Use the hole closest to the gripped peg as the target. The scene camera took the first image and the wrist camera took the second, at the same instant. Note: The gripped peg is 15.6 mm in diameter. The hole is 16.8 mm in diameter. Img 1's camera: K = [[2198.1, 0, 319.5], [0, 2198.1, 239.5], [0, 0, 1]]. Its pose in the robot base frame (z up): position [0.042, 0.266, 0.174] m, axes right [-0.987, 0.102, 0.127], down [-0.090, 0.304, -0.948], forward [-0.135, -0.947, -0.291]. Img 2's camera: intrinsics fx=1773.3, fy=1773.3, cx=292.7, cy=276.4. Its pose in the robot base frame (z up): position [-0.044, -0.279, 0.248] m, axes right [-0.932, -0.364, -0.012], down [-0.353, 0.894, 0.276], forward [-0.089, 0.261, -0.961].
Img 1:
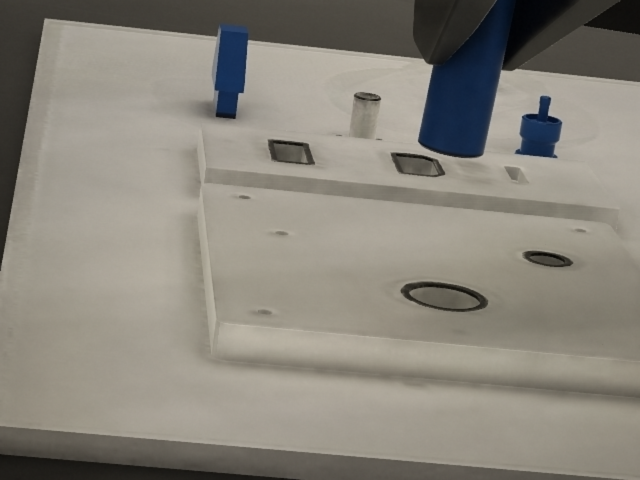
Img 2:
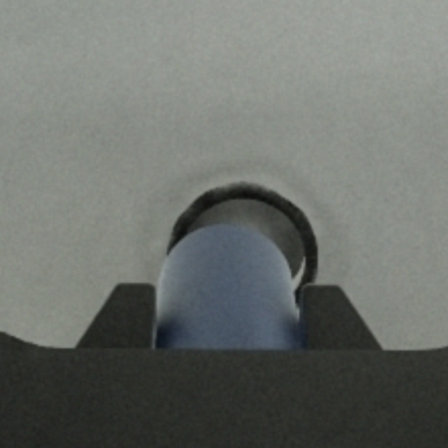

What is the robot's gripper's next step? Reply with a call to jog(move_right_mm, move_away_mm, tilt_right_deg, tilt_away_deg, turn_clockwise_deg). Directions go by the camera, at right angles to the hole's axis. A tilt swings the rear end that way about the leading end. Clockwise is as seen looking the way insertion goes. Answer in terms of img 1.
jog(3.8, -4.7, -3, -1, 0)
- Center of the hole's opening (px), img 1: (444, 296)
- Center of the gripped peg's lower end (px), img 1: (450, 149)
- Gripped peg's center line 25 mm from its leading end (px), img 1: (471, 44)
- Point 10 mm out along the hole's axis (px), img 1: (450, 256)
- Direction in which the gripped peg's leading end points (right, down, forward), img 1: [-0.18, 0.95, 0.27]
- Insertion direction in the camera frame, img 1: [-0.13, 0.95, 0.29]
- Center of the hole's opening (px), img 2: (243, 258)
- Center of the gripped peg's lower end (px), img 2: (225, 286)
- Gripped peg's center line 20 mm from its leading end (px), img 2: (227, 340)
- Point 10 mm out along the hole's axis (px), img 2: (240, 279)
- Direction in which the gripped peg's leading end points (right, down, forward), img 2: [-0.05, -0.28, 0.96]
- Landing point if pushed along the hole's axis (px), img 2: (238, 215)
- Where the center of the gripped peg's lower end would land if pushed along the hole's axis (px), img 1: (429, 287)
